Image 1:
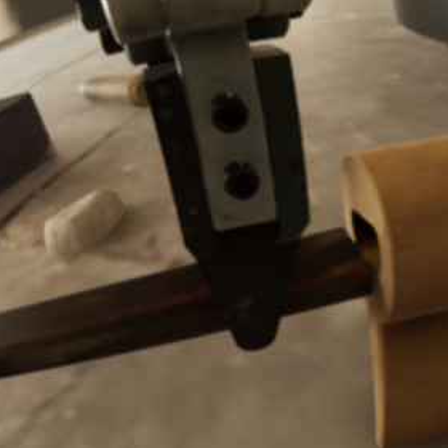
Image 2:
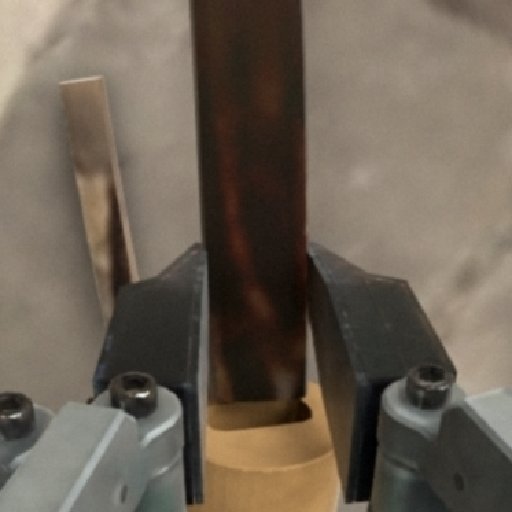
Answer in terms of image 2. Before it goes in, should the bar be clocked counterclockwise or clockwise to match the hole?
counterclockwise
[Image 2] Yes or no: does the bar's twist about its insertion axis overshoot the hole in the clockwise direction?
Yes
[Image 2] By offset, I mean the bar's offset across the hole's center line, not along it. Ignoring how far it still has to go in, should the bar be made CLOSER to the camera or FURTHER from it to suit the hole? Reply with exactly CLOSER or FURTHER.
CLOSER
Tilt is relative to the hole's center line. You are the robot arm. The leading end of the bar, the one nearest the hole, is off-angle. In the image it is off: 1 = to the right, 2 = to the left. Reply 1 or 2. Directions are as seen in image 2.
1
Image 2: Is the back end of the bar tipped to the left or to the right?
left
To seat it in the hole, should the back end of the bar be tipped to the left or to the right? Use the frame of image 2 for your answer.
right
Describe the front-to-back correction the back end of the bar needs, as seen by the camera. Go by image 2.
Leaning away from the camera
